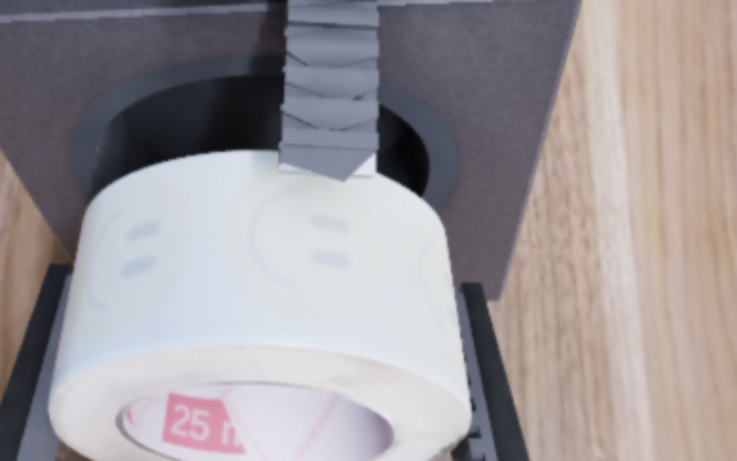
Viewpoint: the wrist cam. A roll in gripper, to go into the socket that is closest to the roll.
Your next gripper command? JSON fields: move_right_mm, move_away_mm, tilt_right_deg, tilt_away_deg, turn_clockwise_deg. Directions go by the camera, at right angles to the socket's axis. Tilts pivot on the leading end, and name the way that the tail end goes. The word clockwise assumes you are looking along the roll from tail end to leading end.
{"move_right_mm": -0.7, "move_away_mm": 3.2, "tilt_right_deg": 0, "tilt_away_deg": 0, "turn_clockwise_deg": 0}
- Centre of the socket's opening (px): [260, 177]
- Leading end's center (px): [261, 248]
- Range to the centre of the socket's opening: 16.2 cm
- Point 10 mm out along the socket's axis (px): [258, 224]
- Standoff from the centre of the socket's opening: 0.0163 m
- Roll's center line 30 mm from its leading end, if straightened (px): [253, 432]
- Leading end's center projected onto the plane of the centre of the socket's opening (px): [264, 169]
